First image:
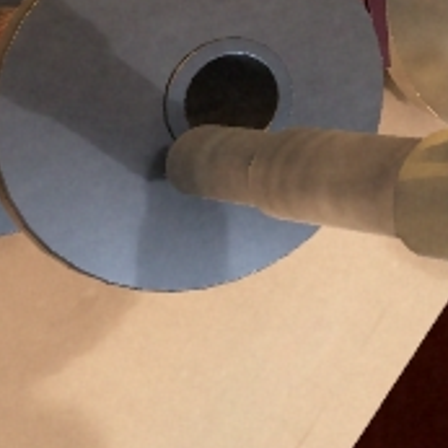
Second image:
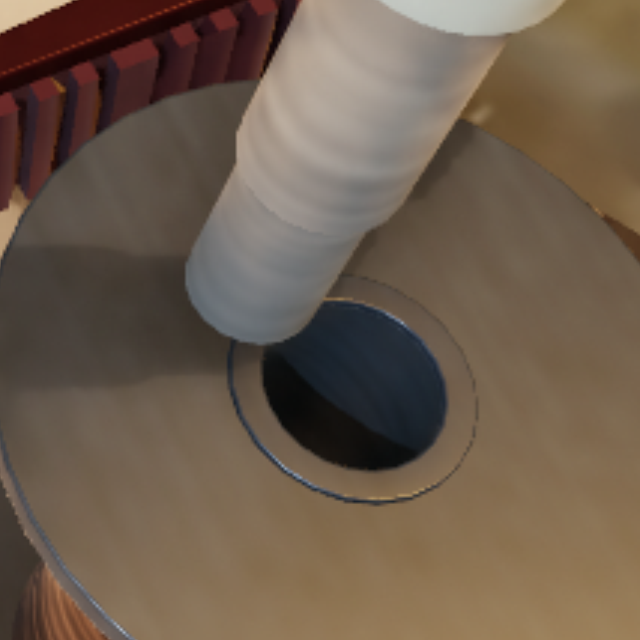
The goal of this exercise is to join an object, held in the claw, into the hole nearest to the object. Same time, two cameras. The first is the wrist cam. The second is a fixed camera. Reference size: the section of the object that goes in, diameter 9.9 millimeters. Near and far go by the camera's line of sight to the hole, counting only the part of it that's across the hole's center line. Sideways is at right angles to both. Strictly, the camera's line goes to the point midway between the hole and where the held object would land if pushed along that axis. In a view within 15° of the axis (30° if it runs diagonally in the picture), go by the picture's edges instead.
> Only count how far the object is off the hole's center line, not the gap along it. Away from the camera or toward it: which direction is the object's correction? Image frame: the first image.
Away from the camera.

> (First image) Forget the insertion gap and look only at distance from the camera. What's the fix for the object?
Move it away from the camera.

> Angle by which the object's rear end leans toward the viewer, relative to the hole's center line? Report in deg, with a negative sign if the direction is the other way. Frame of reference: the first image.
0.5

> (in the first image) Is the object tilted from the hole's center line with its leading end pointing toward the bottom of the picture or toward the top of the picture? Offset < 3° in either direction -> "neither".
neither
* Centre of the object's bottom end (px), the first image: (200, 159)
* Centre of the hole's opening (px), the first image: (234, 99)
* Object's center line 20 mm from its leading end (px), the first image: (298, 172)
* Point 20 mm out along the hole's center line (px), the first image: (329, 106)
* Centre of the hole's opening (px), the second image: (354, 383)
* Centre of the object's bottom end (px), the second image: (247, 290)
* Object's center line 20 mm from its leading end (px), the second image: (326, 151)
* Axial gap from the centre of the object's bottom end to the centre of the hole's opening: 3 mm
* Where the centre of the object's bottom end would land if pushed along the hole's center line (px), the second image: (236, 308)
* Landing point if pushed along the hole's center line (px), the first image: (186, 158)
